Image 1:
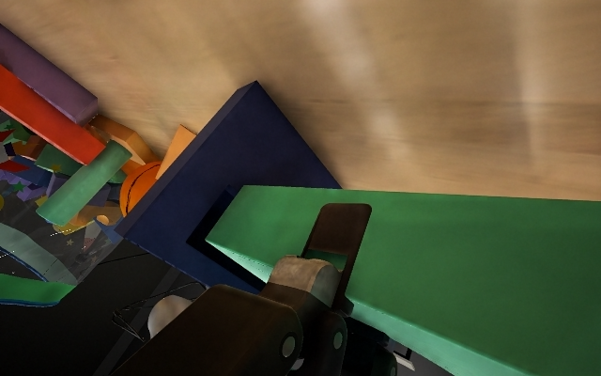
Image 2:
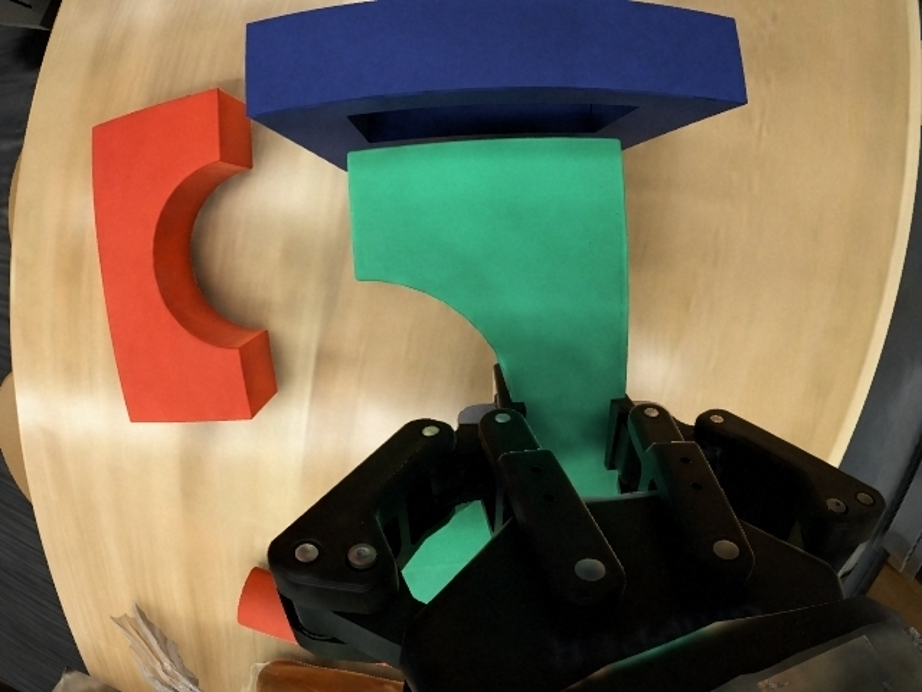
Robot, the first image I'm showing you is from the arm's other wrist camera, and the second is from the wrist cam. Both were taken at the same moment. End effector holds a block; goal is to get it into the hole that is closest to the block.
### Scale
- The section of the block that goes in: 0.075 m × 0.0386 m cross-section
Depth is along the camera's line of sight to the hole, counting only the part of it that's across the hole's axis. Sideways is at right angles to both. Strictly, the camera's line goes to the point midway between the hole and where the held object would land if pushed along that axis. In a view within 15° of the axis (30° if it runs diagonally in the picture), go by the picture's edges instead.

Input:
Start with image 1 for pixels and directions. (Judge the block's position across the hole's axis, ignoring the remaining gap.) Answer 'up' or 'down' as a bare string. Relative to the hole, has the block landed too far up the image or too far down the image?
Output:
up
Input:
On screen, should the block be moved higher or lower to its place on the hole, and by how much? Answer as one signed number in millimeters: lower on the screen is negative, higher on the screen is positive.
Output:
-3 mm
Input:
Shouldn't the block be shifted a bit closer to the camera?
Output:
Yes
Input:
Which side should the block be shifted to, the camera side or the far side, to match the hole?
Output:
The camera side, 4 mm.
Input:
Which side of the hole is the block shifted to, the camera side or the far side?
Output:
The far side, 4 mm.
